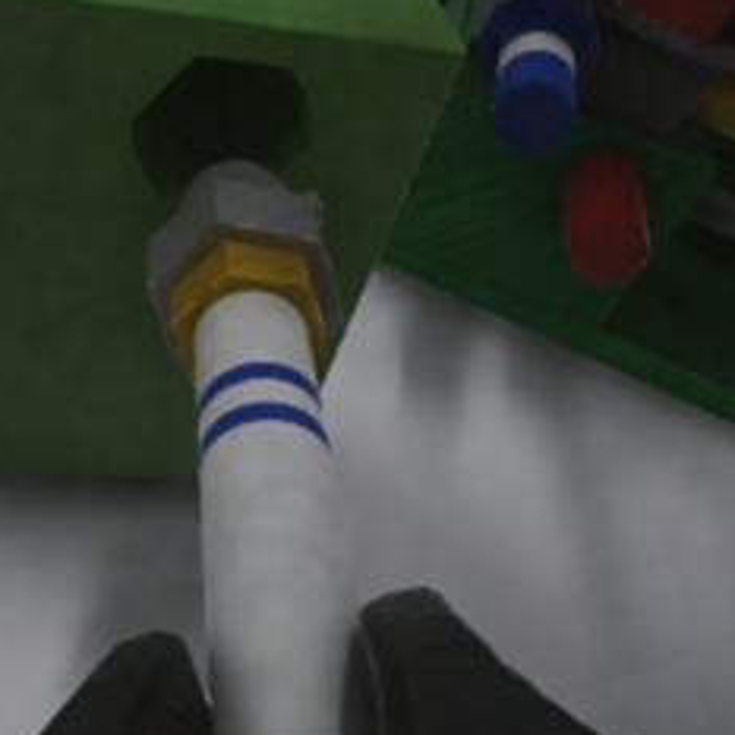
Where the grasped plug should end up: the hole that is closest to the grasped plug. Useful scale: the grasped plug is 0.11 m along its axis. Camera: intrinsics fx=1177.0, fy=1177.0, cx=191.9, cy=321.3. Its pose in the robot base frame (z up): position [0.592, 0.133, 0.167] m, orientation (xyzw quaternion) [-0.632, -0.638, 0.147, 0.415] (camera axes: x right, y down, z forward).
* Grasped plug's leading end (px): (234, 203)
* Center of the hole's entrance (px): (222, 134)
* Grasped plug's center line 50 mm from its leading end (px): (259, 413)
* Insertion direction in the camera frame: [-0.14, -0.68, 0.71]
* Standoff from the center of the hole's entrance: 8 mm
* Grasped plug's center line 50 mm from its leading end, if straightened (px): (308, 473)
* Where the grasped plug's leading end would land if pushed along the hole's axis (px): (225, 170)

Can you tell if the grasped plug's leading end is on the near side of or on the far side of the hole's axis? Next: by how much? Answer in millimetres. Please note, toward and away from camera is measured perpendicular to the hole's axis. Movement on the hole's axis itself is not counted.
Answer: Far side, 6 mm

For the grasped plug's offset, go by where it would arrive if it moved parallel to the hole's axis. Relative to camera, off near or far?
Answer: Far

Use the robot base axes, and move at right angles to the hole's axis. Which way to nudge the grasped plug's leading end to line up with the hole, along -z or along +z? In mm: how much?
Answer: +z, 6 mm

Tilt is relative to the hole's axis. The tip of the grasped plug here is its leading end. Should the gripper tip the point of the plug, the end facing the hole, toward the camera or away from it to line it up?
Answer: Toward the camera

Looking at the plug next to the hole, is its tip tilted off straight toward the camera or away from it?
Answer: Its tip is tilted off away from the camera.

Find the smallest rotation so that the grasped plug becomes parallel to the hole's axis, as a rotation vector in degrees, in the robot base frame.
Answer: [0, 8, 10]

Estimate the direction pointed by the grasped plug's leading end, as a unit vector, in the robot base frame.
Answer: [-0.97, 0.18, -0.14]

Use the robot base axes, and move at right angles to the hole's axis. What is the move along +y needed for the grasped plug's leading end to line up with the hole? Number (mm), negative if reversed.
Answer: -3

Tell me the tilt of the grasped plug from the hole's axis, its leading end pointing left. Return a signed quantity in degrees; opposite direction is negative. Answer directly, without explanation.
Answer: -4
